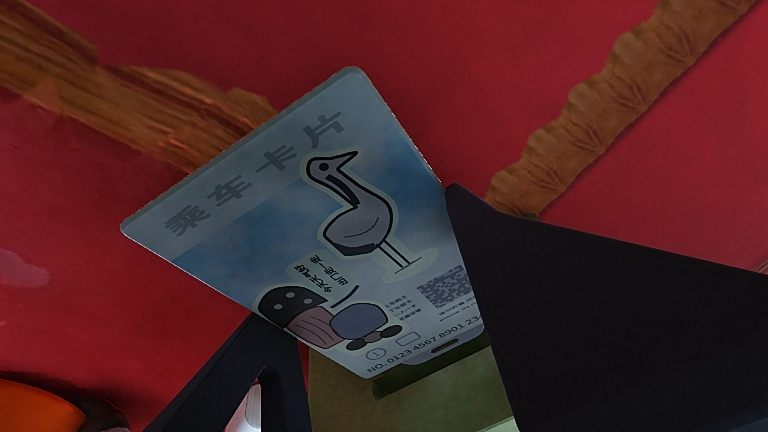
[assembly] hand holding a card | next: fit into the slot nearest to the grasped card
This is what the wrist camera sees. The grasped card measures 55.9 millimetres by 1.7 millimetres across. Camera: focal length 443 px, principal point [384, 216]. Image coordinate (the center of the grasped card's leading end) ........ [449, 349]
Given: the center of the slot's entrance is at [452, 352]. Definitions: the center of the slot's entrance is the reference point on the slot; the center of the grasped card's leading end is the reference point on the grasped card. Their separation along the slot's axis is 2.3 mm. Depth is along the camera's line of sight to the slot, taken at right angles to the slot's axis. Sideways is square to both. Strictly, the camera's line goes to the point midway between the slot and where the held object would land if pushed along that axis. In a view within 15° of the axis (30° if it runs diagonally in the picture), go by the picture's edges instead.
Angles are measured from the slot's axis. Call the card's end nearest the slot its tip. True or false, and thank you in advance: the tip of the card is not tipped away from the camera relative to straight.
False
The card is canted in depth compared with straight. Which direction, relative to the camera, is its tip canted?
Away from the camera
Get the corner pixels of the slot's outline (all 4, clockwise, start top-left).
[371, 381], [535, 299], [546, 318], [373, 402]
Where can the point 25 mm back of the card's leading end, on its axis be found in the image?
[412, 316]
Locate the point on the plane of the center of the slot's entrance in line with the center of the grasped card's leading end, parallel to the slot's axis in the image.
[452, 352]
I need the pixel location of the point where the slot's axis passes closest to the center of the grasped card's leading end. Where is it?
[449, 349]
